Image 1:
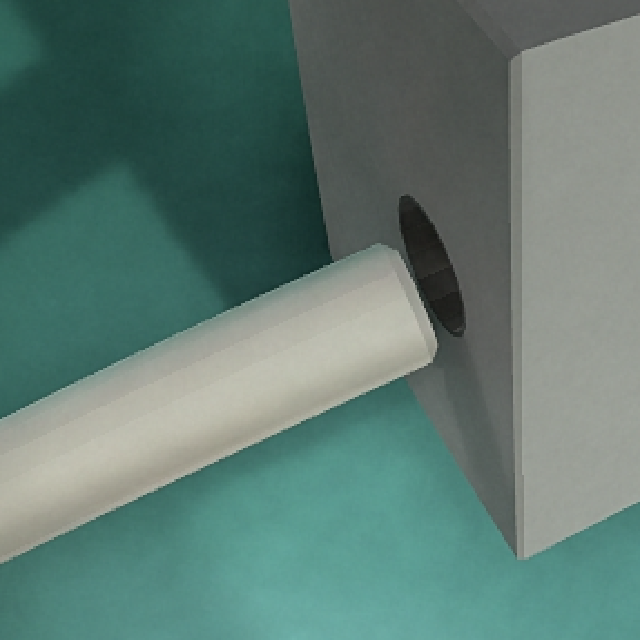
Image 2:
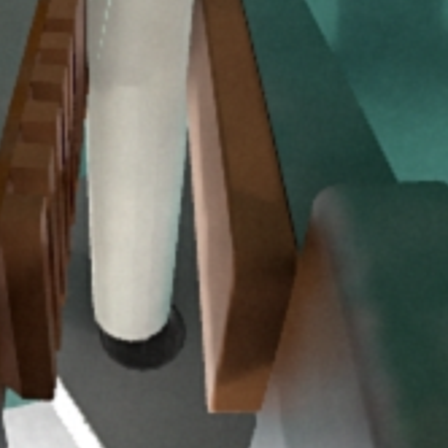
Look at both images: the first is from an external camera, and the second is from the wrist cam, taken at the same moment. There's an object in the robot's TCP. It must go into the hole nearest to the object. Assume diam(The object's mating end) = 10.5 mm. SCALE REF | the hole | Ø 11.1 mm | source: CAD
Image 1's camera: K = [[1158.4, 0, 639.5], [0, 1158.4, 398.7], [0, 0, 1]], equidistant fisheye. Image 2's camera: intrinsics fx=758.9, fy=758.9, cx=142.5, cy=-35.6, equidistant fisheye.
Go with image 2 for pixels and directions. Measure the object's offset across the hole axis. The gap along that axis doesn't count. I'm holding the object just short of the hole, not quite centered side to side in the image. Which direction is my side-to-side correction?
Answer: Rightward.

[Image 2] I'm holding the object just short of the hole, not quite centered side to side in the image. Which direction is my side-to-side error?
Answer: Leftward.

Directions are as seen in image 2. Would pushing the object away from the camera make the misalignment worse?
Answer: Yes

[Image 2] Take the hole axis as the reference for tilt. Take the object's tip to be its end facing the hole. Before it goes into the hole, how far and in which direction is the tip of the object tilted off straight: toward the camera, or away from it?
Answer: 9° toward the camera
